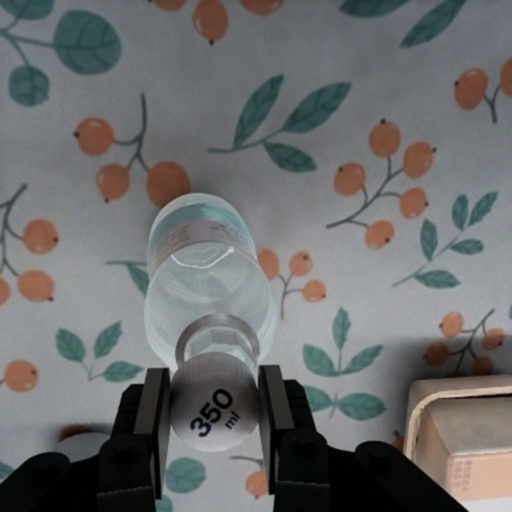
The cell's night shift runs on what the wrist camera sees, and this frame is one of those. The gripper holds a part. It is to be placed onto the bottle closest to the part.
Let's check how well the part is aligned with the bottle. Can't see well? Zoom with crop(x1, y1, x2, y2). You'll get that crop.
crop(130, 310, 290, 470)
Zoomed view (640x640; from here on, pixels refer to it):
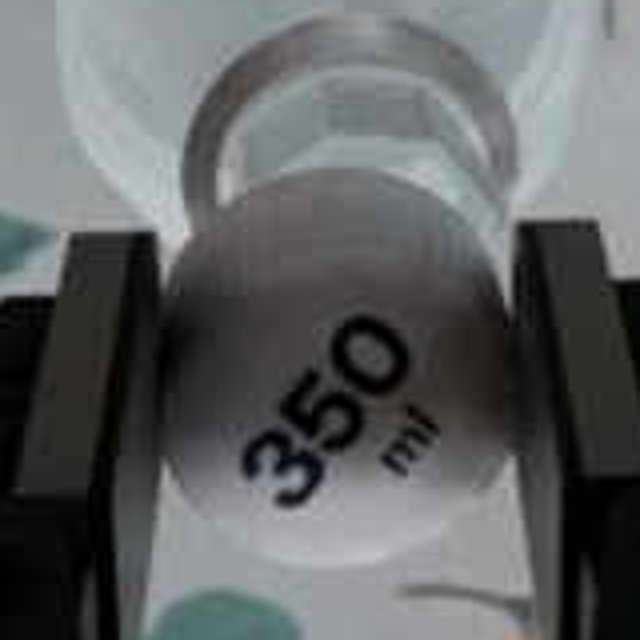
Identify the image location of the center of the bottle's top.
[364, 250]
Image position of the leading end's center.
[331, 323]
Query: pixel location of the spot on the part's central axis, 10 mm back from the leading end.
[339, 385]
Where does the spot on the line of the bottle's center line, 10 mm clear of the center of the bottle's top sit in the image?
[374, 311]
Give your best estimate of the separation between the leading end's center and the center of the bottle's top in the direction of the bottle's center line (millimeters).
10.2 mm
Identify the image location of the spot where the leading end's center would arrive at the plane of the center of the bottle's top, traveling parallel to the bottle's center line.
[322, 260]
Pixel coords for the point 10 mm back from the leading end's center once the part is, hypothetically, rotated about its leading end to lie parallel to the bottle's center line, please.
[339, 390]
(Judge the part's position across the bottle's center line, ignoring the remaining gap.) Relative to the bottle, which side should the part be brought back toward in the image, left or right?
Right
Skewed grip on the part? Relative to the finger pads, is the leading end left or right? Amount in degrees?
Left, 4°
